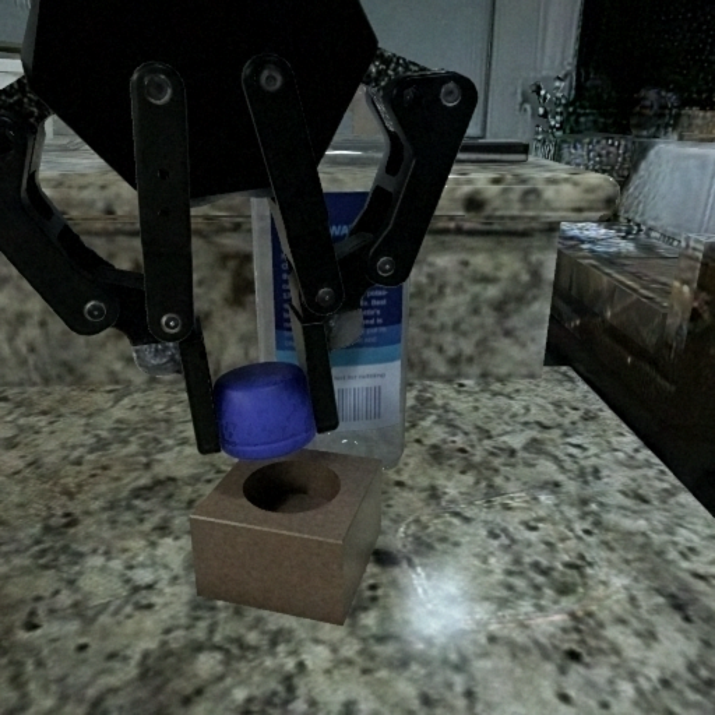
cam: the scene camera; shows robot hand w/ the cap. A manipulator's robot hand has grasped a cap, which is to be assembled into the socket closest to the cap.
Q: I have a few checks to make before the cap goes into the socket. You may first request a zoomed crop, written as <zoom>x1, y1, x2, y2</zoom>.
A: <zoom>140, 330, 380, 570</zoom>
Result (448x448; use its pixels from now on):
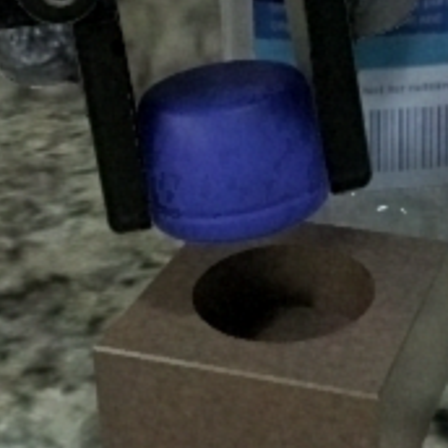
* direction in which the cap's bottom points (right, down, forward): [0.10, 0.95, 0.30]
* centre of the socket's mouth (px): [284, 289]
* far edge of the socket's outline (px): [281, 244]
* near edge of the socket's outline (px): [287, 342]
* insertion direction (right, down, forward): [-0.01, 0.93, 0.36]
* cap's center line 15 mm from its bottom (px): [229, 126]
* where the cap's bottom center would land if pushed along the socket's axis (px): [247, 302]
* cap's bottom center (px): [242, 209]
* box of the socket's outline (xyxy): [192, 243, 375, 342]
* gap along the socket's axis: 18.4 mm
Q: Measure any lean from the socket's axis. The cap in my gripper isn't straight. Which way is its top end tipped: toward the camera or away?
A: Away from the camera.
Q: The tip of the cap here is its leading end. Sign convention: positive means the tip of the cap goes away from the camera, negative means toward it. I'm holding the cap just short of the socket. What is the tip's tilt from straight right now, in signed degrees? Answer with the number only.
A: -4
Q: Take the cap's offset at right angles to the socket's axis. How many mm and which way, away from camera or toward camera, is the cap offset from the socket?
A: 3.4 mm toward the camera.
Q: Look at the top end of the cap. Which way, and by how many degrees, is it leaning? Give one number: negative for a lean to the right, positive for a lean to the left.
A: +6°
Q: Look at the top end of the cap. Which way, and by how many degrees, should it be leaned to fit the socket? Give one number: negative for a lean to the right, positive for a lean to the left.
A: -6°
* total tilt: 7 degrees
